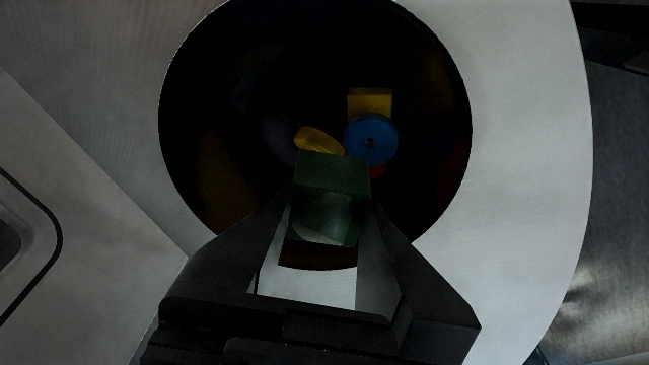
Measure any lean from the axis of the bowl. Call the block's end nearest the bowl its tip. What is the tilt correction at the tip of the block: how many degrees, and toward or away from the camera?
7° away from the camera

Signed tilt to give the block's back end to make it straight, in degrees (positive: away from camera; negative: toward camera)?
-7°

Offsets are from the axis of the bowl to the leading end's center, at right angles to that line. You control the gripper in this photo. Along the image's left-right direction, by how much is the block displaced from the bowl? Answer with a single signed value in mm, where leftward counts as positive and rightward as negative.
-9.6 mm

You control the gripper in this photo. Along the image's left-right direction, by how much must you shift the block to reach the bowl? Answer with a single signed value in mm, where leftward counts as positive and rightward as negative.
+9.6 mm

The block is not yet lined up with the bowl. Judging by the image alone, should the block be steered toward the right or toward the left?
Toward the left

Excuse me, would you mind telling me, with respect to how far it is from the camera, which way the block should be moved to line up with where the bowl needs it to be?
Nearer the camera
